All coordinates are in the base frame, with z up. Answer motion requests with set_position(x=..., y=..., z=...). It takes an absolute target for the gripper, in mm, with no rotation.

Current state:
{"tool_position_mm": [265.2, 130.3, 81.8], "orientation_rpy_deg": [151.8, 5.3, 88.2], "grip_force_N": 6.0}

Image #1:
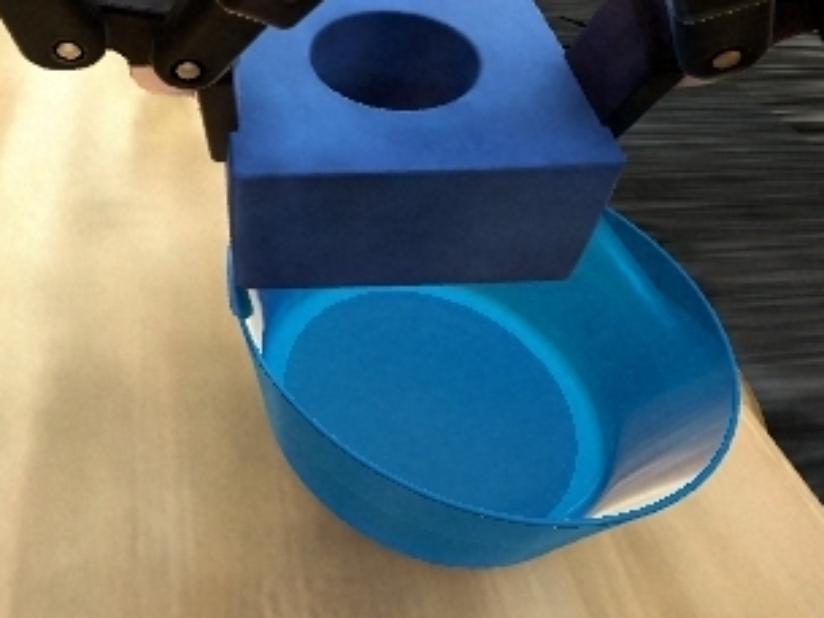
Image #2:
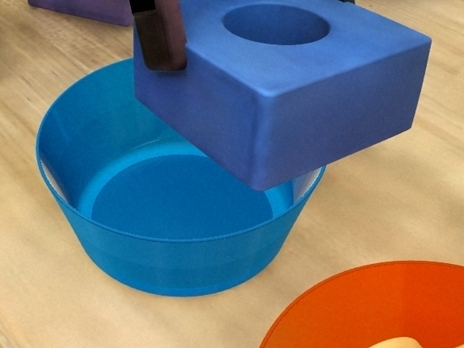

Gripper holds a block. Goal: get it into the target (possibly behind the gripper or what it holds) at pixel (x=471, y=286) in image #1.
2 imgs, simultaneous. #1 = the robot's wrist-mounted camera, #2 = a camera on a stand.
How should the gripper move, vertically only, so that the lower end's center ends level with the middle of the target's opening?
set_position(x=265.2, y=130.3, z=66.1)
